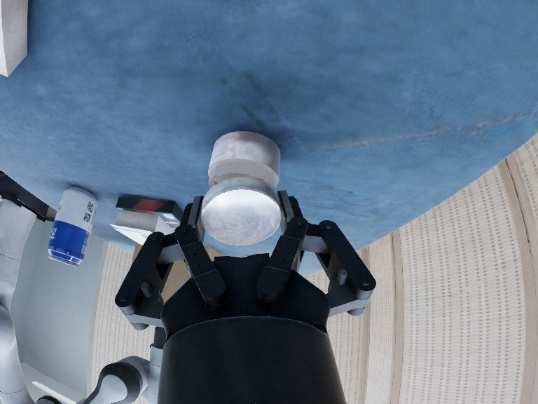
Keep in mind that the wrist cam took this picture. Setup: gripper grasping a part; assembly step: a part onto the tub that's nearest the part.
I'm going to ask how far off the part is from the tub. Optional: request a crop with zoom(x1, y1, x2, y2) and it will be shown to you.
zoom(180, 150, 310, 280)
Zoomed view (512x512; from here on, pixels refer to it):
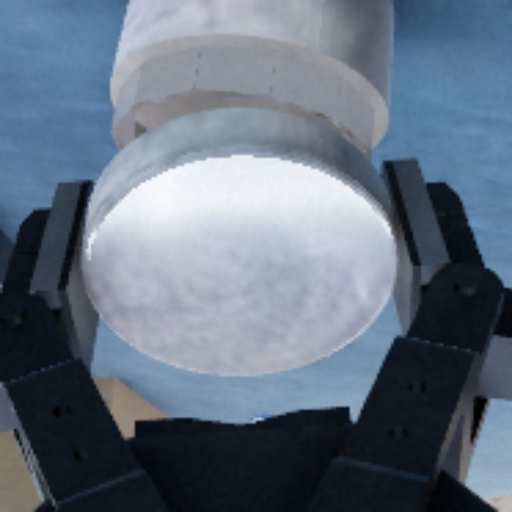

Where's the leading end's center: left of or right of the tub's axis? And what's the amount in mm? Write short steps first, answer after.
Leading end at (239, 229), tub at (241, 156)
Gap along the axis ≈ 15.2 mm
Pushed straight on, it lands at (249, 157)
Its miss has a component of 7.5 px right
Scale that way ≈ 5.09 px/mm
Offset = 7.5 / 5.09 = 1.5 mm
Final answer: Right, 1.5 mm

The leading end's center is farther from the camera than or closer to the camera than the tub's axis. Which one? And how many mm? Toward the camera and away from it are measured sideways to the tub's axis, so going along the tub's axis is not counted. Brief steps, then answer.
Leading end at (239, 229), tub at (241, 156)
Gap along the axis ≈ 15.2 mm
Pushed straight on, it lands at (249, 157)
Its miss has a component of 0.3 px farther from the camera
Scale that way ≈ 2.19 px/mm
Offset = 0.3 / 2.19 = 0.1 mm
Final answer: Farther, 0.1 mm

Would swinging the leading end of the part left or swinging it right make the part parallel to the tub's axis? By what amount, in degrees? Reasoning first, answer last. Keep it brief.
Leading end at (239, 229)
10 mm back along its center line: (240, 266)
If it were straight, that would be at (233, 279)
The difference has a component of 5.6 px right
At about 5.4 px/mm, that's 5.6 / 5.4 = 1.0 mm
Its tail end leans asin(1.0 / 10) = 6° that way, so its leading end points left
Final answer: Right, 6 deg

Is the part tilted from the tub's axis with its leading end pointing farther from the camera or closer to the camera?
Farther

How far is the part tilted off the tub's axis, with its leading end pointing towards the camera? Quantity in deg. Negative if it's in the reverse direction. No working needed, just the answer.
-27
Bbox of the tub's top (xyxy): [111, 90, 372, 208]
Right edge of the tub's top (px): (372, 174)
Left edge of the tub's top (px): (110, 138)
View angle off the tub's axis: 65 deg
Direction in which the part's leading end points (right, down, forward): [-0.10, -0.66, 0.75]
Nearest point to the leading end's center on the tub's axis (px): (232, 228)
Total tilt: 27 deg
